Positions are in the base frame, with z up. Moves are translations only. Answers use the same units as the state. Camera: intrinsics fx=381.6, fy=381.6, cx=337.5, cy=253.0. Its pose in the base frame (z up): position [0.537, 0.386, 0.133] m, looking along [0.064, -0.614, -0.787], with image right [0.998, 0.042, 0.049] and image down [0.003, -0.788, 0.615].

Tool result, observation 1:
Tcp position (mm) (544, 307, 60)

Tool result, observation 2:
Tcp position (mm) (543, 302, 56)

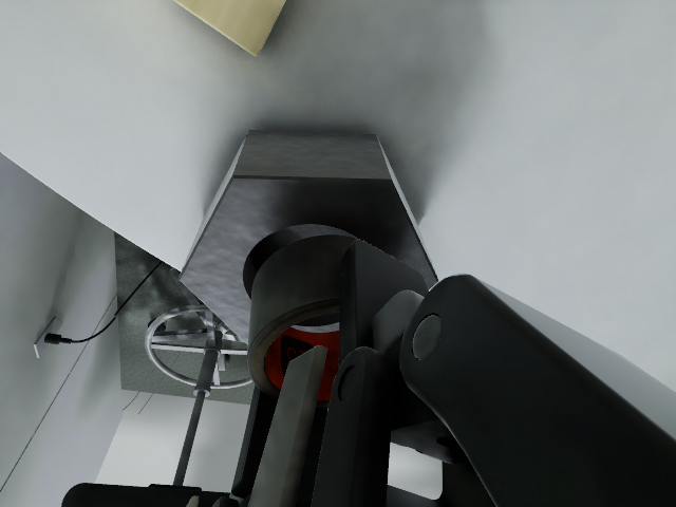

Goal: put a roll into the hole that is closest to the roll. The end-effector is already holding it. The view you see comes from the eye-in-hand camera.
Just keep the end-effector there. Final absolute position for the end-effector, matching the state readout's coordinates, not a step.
(543, 302, 56)
